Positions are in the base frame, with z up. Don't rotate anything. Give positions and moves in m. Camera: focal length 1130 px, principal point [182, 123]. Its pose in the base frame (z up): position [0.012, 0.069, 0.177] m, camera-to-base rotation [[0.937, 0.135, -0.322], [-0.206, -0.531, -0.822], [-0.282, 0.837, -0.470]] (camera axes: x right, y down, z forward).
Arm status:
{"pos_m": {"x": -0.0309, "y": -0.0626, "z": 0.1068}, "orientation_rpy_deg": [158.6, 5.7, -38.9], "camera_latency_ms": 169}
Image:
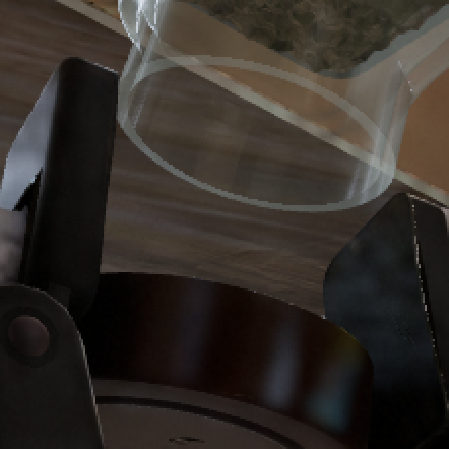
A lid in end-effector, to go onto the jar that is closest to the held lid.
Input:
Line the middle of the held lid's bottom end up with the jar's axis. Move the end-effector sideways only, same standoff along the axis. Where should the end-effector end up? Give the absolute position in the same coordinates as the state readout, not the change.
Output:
{"x": -0.0301, "y": -0.0568, "z": 0.1068}

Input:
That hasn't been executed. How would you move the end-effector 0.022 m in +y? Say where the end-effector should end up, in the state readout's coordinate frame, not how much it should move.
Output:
{"x": -0.0309, "y": -0.0406, "z": 0.1068}
